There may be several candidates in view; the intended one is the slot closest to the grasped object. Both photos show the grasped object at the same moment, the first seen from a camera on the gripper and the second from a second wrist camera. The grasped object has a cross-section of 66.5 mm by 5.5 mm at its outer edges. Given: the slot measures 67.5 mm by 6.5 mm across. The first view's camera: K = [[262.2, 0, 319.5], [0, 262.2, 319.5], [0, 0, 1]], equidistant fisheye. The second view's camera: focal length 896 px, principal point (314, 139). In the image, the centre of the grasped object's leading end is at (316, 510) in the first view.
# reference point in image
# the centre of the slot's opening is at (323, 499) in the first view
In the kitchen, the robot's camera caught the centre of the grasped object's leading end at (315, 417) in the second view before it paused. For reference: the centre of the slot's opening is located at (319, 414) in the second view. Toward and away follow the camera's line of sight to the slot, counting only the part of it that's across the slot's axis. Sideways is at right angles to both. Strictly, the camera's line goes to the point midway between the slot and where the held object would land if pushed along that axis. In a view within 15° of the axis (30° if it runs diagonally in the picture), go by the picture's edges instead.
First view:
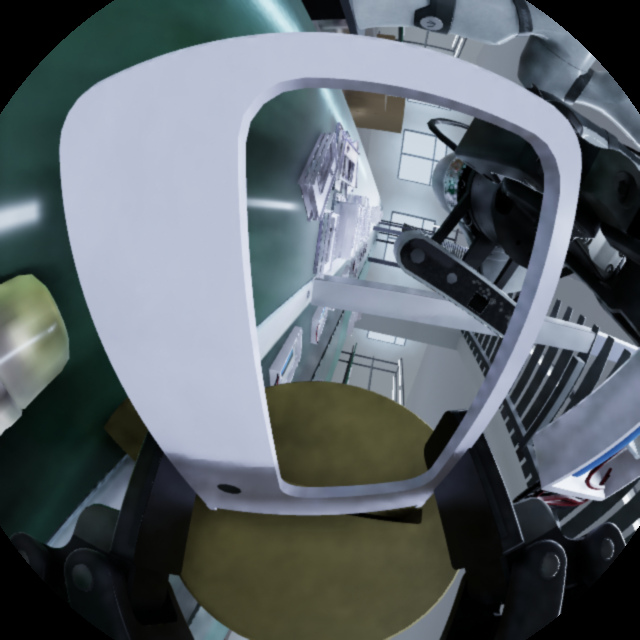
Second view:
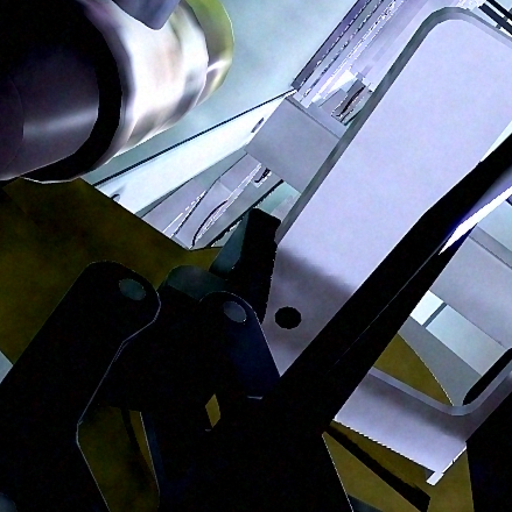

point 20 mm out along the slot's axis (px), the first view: (329, 480)
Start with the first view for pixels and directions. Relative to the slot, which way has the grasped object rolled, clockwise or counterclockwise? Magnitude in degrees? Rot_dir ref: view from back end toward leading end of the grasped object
counterclockwise, 16 degrees
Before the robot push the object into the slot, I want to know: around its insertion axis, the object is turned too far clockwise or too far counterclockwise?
Too far counterclockwise
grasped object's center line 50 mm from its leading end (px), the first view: (322, 413)
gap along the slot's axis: 2.5 mm
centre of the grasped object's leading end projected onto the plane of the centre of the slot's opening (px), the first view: (315, 512)
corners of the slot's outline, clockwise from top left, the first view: (230, 461), (422, 506), (421, 524), (223, 476)
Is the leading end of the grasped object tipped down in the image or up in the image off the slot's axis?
down
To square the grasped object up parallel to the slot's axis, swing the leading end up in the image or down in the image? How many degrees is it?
up, 5 degrees
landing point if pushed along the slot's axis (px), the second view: (309, 423)
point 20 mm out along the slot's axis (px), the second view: (368, 365)
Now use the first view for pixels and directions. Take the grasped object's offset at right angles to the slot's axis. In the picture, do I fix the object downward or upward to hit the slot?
Fix it upward in the picture.
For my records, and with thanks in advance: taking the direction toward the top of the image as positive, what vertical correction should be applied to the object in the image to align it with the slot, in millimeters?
+4.4 mm
